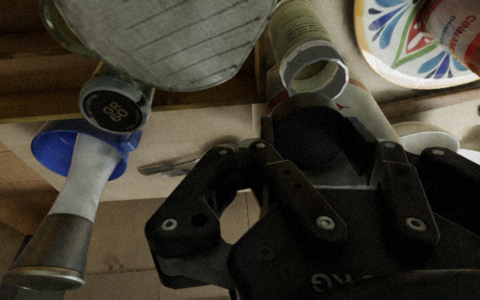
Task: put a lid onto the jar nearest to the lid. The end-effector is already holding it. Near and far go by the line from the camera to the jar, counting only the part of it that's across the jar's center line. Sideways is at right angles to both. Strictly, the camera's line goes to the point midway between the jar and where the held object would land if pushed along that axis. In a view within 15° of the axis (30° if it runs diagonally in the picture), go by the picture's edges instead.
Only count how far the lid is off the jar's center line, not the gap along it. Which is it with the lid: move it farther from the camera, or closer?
Move it closer to the camera, 5.6 mm.

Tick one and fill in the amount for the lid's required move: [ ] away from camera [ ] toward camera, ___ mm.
Toward camera, 5.6 mm

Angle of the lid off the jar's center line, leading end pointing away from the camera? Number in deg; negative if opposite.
15

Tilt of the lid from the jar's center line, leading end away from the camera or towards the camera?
away

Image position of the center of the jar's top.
(318, 85)

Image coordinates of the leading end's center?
(303, 126)

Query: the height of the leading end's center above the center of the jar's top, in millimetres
27.1 mm

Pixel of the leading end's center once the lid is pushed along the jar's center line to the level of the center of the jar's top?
(295, 101)

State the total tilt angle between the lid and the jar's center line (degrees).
15°
